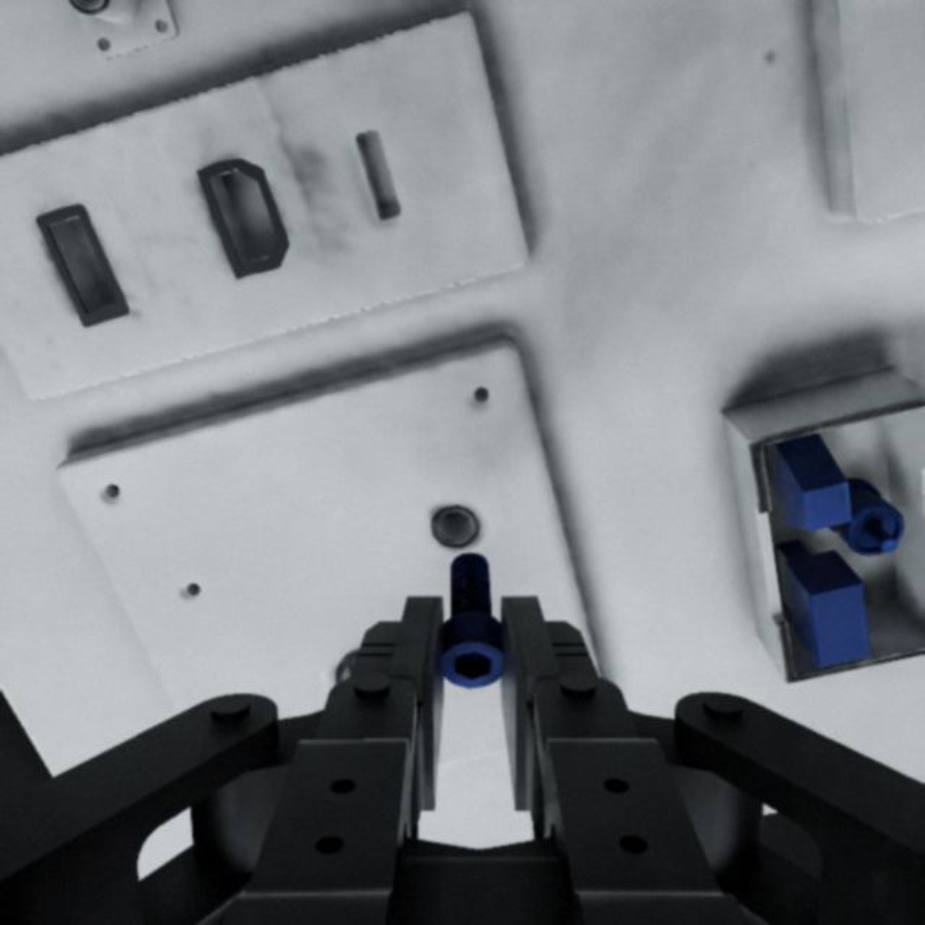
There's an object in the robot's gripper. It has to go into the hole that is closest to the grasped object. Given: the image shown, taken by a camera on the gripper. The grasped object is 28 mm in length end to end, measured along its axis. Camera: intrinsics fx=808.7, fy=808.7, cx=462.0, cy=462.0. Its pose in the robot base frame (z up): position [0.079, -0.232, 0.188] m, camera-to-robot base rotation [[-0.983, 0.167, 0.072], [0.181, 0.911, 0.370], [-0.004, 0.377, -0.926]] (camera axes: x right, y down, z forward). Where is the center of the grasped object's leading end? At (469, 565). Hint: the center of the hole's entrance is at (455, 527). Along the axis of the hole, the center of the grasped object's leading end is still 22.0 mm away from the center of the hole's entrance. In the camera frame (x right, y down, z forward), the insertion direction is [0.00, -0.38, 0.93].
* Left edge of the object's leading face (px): (450, 565)
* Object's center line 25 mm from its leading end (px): (472, 653)
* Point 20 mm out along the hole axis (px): (453, 568)
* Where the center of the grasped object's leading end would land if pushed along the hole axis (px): (469, 519)
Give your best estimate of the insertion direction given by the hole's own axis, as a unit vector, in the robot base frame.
[0.00, 0.00, -1.00]
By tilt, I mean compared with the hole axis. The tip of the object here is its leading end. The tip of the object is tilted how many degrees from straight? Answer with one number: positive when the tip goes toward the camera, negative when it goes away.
+11.7°
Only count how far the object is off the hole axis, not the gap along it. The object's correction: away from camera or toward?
Away from the camera.
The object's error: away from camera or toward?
Toward the camera.
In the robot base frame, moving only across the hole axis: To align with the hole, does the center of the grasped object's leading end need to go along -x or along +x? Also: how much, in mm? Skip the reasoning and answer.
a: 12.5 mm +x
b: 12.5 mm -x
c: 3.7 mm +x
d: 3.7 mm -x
c
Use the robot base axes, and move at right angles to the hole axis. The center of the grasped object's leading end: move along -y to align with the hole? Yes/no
No
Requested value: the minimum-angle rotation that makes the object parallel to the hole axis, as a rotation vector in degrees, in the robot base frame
[12, -1, 0]
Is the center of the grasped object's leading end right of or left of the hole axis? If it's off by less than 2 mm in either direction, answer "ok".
Right
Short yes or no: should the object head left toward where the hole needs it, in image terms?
Yes
